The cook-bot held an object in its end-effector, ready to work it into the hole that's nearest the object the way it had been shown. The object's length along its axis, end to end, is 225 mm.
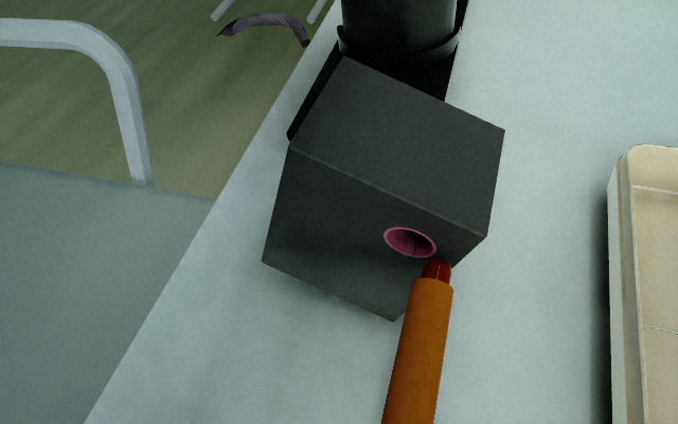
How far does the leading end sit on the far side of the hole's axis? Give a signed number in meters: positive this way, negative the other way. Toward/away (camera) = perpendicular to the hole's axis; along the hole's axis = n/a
+0.0035

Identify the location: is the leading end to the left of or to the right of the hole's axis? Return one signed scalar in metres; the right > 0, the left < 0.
+0.0083

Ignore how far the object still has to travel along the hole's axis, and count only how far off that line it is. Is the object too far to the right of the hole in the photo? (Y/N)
Y

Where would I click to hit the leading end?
(438, 262)

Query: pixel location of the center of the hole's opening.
(409, 242)

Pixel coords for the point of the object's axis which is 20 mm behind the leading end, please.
(424, 333)

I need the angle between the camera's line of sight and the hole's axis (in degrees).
55

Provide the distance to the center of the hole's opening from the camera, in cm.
11.3 cm

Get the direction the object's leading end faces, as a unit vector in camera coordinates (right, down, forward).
[0.30, -0.74, 0.60]

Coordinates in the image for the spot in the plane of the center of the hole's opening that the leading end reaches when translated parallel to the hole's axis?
(439, 259)

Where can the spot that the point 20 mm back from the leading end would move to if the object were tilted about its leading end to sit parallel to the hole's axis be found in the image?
(421, 332)

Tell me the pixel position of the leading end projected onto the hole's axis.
(408, 246)

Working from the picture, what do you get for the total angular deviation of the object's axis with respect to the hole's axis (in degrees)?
2
